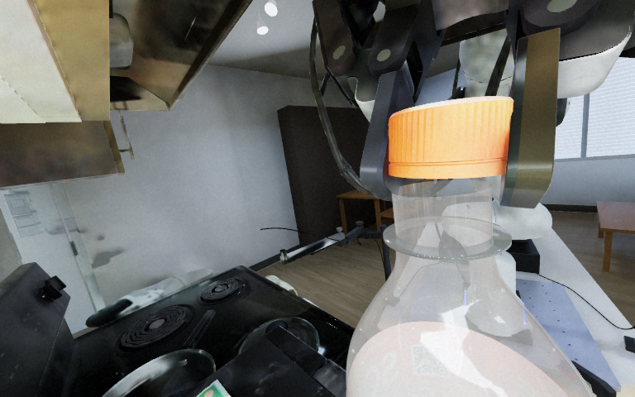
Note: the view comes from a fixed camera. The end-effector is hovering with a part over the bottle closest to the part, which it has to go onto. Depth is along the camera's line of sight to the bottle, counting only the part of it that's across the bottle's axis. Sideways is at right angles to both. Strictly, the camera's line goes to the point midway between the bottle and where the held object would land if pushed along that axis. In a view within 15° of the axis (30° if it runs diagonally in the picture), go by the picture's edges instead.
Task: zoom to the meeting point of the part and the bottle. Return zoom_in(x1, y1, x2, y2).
zoom_in(365, 40, 635, 310)
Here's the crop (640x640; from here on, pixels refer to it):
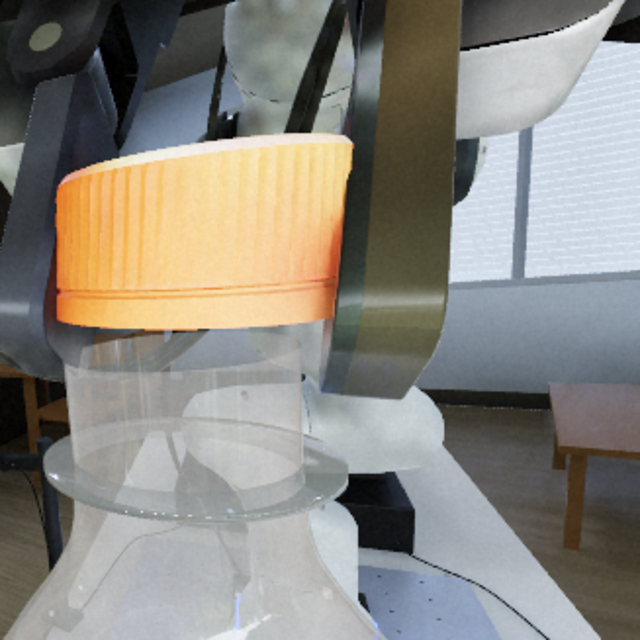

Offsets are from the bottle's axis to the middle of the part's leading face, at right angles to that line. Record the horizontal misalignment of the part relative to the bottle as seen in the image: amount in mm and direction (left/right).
1.6 mm right

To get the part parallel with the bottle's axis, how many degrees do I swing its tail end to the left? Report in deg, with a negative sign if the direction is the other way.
+4

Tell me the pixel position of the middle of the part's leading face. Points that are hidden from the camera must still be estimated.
(185, 311)

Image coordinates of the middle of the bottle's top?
(177, 451)

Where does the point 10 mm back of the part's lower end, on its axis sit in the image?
(188, 225)

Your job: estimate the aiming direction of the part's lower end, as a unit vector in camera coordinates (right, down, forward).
[0.08, 0.98, 0.20]

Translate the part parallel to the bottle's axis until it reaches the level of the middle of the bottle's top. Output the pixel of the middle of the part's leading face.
(192, 451)
